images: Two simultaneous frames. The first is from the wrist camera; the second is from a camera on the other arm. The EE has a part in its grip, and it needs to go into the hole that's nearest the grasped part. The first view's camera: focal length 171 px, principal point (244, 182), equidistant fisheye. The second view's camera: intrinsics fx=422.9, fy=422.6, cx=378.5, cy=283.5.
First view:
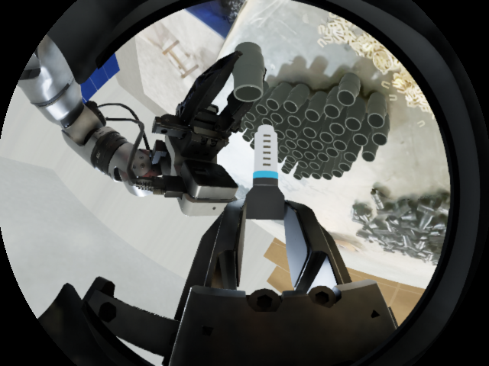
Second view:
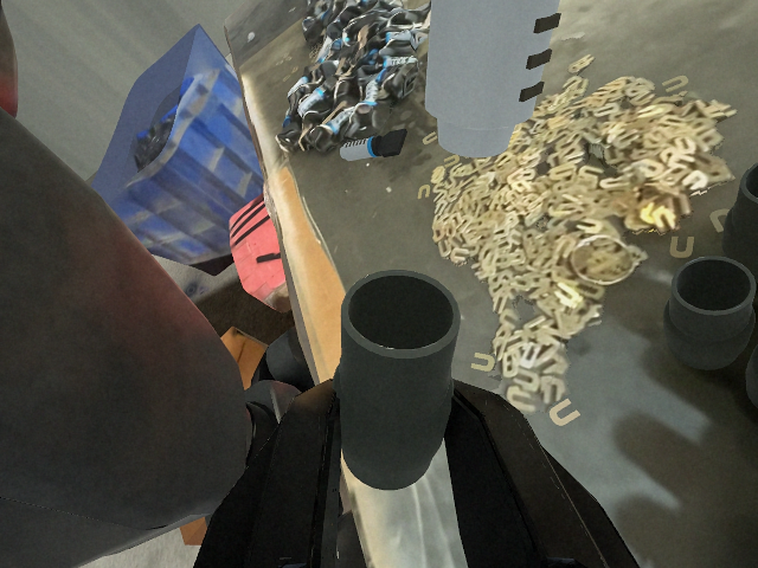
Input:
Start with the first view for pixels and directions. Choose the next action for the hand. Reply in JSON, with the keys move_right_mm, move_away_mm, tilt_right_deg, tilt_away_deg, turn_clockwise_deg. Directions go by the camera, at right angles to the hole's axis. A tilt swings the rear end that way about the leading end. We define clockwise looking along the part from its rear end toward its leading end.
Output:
{"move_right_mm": -11.3, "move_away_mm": -1.7, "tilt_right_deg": 2, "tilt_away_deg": 1, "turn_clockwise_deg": 0}
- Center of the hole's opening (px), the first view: (248, 94)
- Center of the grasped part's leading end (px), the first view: (266, 128)
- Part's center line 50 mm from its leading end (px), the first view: (264, 206)
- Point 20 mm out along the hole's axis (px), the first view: (248, 118)
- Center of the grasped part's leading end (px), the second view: (472, 141)
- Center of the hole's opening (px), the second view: (401, 307)
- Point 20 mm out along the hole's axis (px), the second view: (409, 207)
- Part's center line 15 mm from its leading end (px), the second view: (490, 21)
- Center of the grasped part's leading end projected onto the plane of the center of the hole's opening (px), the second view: (448, 281)
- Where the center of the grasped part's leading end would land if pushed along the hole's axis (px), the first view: (264, 95)
